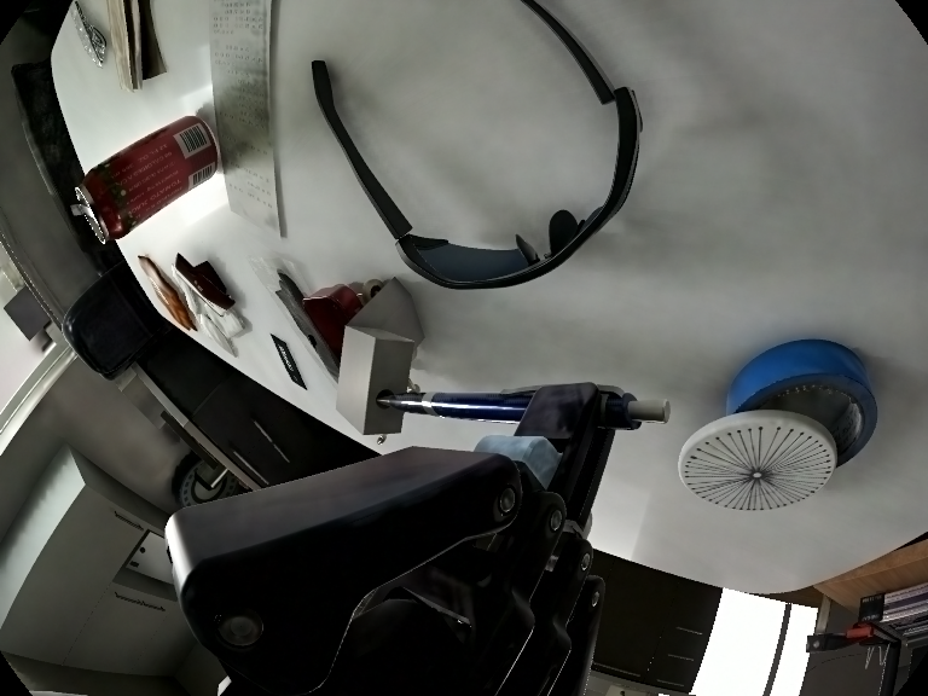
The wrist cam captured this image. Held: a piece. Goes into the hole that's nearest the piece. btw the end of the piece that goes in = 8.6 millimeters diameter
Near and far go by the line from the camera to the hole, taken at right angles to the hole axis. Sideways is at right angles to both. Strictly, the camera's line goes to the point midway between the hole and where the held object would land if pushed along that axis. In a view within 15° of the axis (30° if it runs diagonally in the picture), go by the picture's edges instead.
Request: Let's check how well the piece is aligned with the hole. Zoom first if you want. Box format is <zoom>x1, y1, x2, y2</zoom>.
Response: <zoom>310, 350, 440, 480</zoom>
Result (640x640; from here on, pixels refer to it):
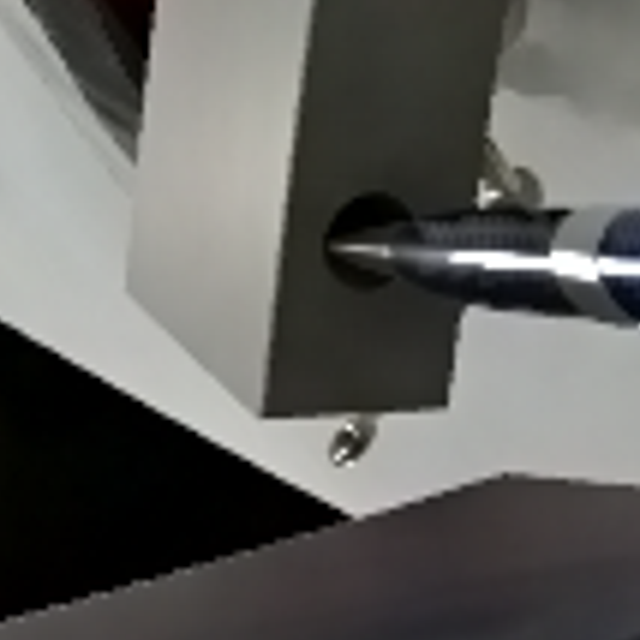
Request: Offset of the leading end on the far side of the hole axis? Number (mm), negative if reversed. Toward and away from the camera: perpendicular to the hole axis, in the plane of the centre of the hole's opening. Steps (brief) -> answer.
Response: Leading end at [335, 246], hole at [370, 242]
Gap along the axis ≈ 2.2 mm
Pushed straight in, it lands at [326, 240]
Its miss has a component of 37.3 px toward the camera
Scale that way ≈ 7.77 px/mm
Offset = 37.3 / 7.77 = 4.8 mm
=> -4.8
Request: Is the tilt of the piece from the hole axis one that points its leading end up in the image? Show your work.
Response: Leading end at [335, 246]
30 mm back along its center line: [497, 257]
If it were straight, that would be at [472, 341]
The difference has a component of 83.7 px up in the image
At about 10.49 px/mm, that's 83.7 / 10.49 = 8.0 mm
Its rear end leans asin(8.0 / 30) = 15° that way, so its leading end points down in the image
=> No
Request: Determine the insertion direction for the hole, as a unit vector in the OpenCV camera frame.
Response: [-0.61, -0.19, 0.77]
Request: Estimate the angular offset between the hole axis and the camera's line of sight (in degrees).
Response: 33
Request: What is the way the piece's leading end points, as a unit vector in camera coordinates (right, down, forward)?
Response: [-0.69, 0.07, 0.72]
